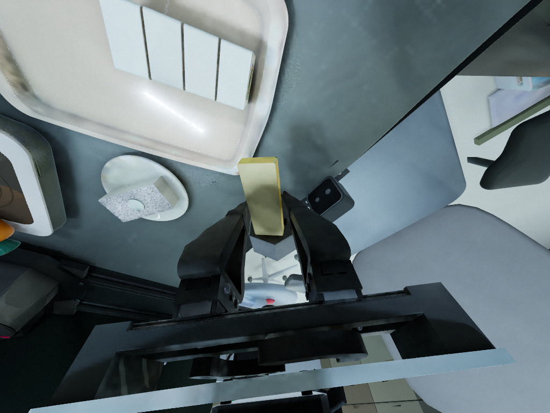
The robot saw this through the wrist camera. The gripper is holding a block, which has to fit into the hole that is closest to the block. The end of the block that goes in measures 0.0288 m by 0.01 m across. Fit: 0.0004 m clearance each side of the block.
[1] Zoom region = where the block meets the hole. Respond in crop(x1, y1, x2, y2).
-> crop(190, 140, 350, 300)
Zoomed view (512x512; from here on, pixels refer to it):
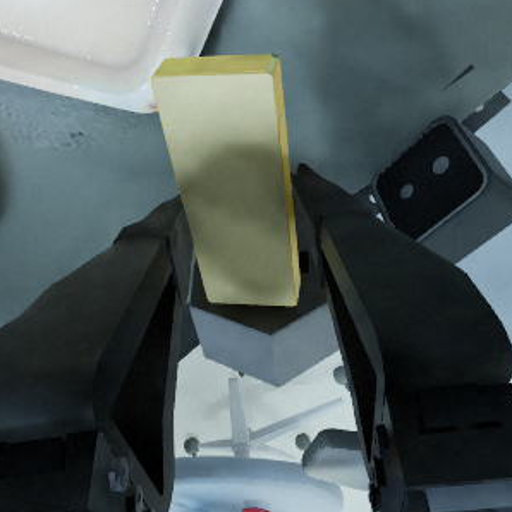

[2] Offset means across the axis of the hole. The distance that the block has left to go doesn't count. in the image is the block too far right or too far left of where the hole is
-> too far left

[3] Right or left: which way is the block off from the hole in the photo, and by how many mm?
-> Left, 5.5 mm

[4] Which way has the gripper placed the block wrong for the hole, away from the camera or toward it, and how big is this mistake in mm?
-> Toward the camera, 13.8 mm.

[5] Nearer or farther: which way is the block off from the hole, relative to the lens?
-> Nearer

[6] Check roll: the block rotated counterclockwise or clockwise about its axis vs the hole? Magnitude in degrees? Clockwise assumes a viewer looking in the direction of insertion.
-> clockwise, 11 degrees

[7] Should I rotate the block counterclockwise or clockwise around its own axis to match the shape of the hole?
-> counterclockwise

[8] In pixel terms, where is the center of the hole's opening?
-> (267, 265)

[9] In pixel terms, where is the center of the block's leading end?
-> (254, 293)

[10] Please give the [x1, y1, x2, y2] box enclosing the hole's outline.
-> [224, 250, 311, 281]

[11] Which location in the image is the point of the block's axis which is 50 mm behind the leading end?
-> (232, 164)

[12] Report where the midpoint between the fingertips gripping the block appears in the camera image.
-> (238, 190)

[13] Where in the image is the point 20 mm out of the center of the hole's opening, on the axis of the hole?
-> (260, 222)

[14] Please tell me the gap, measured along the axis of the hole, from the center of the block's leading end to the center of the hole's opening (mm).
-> 2.5 mm

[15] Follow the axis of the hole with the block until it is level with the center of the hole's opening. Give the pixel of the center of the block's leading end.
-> (255, 298)

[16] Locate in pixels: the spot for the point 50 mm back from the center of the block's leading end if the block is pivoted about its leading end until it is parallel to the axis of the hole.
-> (232, 164)
